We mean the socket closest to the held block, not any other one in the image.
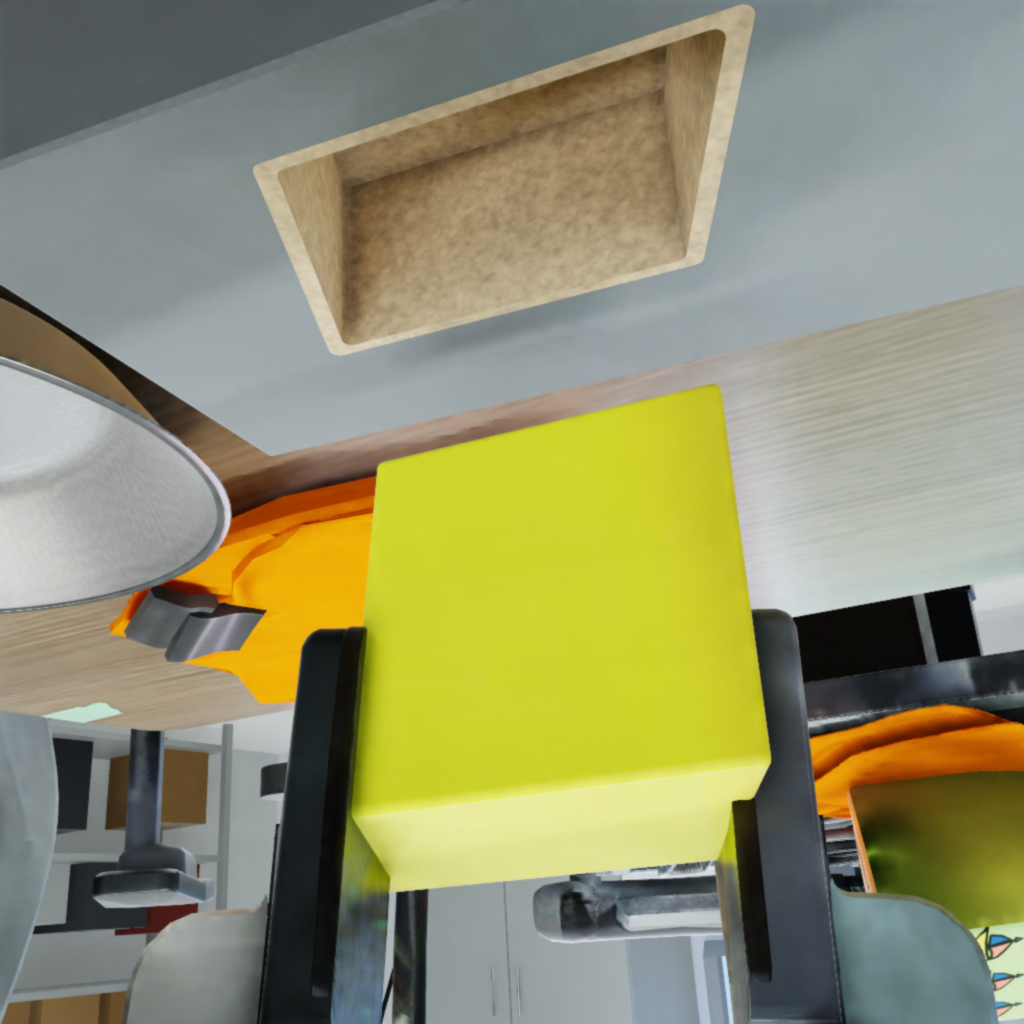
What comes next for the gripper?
Swing the held block's back end 3 deg right and 13 deg to the far side, pivoting on its leading end. Shift the held block 2.7 mm left and 23.1 mm to the near side. Then slide it straight in.
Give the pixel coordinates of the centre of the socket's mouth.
(497, 218)
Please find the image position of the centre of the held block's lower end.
(541, 496)
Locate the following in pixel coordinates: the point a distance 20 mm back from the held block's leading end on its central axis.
(543, 650)
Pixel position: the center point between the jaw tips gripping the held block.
(543, 659)
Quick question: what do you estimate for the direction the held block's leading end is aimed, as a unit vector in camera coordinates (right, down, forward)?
[0.00, -0.83, 0.55]
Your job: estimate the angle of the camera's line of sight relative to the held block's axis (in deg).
56
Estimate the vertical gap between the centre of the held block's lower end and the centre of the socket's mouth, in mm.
22.4
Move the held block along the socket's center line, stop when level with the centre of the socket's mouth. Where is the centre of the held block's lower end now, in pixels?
(528, 329)
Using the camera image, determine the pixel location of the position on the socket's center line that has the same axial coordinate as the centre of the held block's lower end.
(510, 412)
